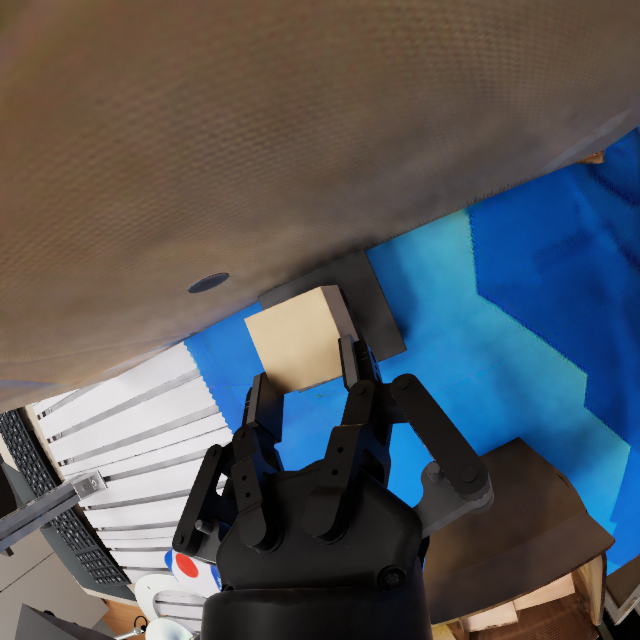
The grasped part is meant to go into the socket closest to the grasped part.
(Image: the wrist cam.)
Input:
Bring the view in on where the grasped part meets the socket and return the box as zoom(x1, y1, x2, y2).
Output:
zoom(230, 240, 420, 430)
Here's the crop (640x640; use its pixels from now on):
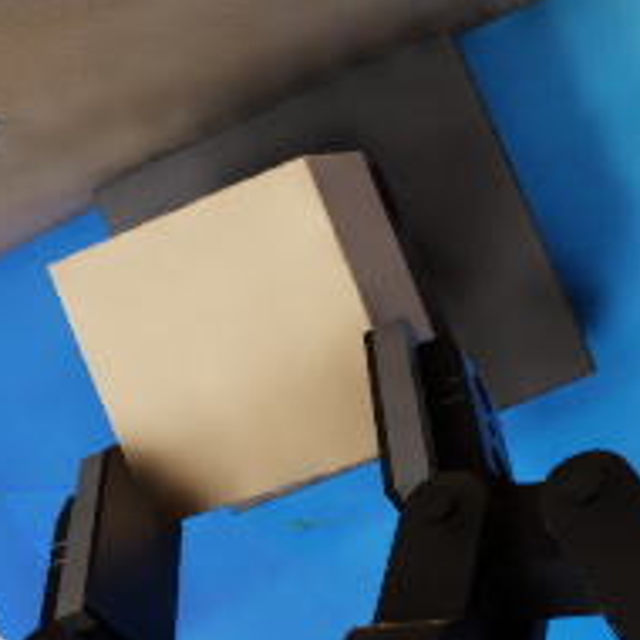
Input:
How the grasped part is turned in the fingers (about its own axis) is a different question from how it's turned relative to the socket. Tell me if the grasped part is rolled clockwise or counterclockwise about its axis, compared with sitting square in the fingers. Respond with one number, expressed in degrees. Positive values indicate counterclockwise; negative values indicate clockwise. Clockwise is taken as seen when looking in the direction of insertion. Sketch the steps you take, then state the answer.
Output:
Across its leading end, its midline runs from (252, 196) to (341, 417)
Square in the fingers, that would run from (245, 199) to (348, 414)
So it's rolled about 4° clockwise
Final answer: -4
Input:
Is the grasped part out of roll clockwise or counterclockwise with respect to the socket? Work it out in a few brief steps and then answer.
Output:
Across its leading end, its midline runs from (252, 196) to (341, 417)
Matched to the socket, that would run from (249, 197) to (344, 415)
So it's rolled about 2° clockwise
Final answer: clockwise
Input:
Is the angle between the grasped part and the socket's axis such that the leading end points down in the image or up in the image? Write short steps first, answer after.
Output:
Leading end at (296, 307)
30 mm back along its center line: (256, 332)
If it were straight, that would be at (266, 325)
The difference has a component of 7.2 px down in the image
At about 5.59 px/mm, that's 7.2 / 5.59 = 1.3 mm
Its tail end leans asin(1.3 / 30) = 2° that way, so its leading end points up in the image
Final answer: up
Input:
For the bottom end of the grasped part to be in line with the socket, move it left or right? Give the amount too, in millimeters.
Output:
1.6 mm right
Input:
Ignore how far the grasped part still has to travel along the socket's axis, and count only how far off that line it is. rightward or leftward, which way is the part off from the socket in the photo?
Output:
leftward
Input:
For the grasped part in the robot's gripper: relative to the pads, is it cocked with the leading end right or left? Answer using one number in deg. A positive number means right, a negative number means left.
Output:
1
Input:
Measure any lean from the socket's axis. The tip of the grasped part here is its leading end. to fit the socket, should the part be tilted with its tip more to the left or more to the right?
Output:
left
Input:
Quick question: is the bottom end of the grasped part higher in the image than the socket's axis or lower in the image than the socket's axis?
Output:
higher
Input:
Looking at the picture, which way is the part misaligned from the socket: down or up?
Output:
Up
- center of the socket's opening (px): (319, 312)
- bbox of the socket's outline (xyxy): [174, 162, 468, 456]
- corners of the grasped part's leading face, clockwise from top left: (149, 239), (361, 150), (451, 377), (236, 453)
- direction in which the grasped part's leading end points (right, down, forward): [0.23, -0.12, 0.97]
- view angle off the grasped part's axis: 16°
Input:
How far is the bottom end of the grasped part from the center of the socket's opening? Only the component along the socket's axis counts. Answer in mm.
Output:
Unclear when looking along the axis: roughly 6 to 32 mm. A look from the side would settle it.
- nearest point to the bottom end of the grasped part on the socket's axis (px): (304, 323)
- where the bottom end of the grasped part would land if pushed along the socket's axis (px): (311, 297)
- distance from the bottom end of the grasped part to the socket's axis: 3.7 mm
